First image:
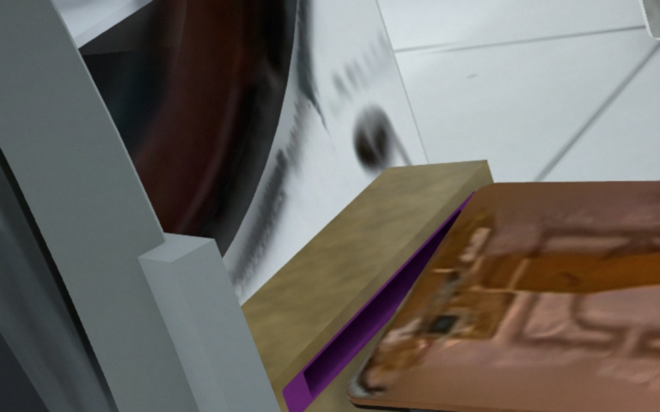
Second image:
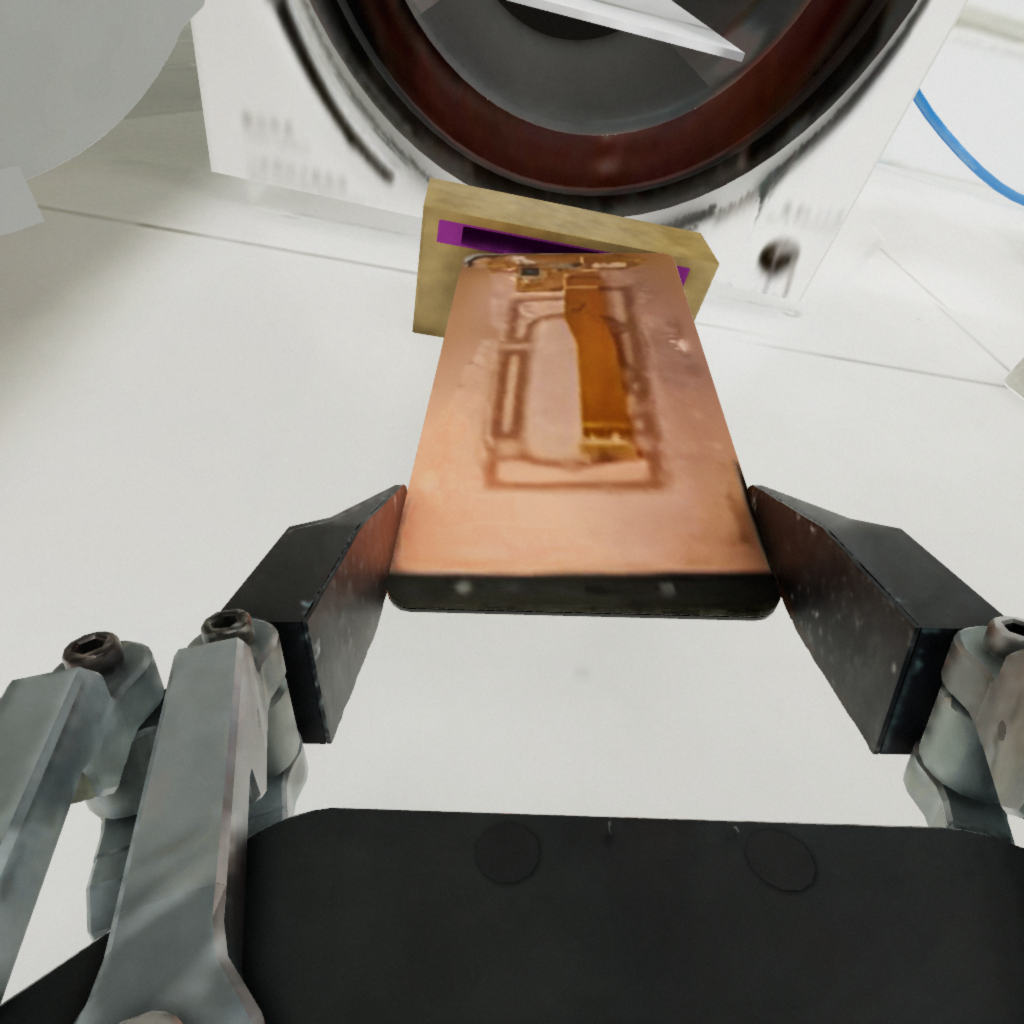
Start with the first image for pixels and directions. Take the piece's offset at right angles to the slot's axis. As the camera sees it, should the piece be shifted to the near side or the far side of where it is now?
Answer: the far side
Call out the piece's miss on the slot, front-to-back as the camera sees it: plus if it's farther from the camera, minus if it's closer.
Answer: -2 mm
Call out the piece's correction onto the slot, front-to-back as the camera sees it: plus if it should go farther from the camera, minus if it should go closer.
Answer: +2 mm
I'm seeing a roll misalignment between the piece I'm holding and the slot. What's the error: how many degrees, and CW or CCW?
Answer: 12° CCW
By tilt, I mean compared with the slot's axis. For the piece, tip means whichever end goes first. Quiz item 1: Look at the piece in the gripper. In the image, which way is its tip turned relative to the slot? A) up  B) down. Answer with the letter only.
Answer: A
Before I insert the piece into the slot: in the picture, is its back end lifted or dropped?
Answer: Dropped
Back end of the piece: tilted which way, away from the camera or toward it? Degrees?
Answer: Toward the camera, 2°
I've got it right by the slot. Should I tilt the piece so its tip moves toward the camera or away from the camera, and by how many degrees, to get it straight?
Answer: Tip toward the camera, 2°
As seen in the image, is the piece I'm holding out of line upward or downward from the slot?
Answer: upward
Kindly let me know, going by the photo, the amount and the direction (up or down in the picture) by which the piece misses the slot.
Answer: Up, 2 mm
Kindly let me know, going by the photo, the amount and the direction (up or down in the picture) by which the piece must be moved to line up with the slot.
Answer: Down, 2 mm
